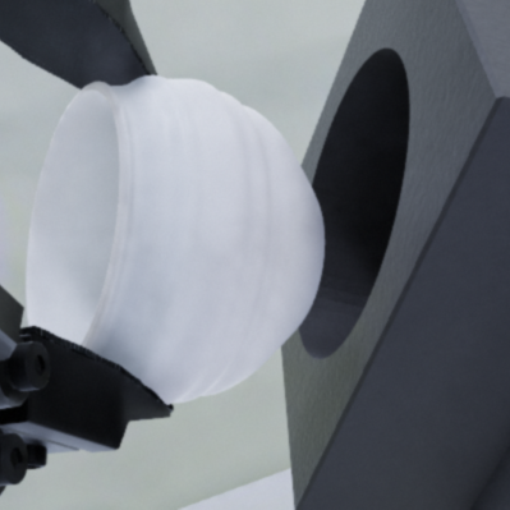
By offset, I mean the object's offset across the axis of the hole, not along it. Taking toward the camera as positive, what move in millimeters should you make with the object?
-17.1 mm
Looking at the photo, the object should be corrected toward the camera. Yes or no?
No
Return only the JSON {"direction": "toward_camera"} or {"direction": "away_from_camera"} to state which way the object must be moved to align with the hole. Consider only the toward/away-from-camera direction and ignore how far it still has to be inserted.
{"direction": "away_from_camera"}
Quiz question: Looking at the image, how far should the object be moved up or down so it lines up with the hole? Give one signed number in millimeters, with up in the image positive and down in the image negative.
+14.0 mm
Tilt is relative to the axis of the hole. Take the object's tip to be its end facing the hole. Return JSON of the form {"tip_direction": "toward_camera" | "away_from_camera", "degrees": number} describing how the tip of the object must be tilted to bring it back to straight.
{"tip_direction": "toward_camera", "degrees": 15}
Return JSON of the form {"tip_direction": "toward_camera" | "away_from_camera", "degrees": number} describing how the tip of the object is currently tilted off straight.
{"tip_direction": "away_from_camera", "degrees": 15}
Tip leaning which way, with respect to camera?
Away from the camera.
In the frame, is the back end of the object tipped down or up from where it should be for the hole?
down
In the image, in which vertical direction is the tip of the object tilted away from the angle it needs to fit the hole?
Up
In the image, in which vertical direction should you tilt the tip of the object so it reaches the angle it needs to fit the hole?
Down
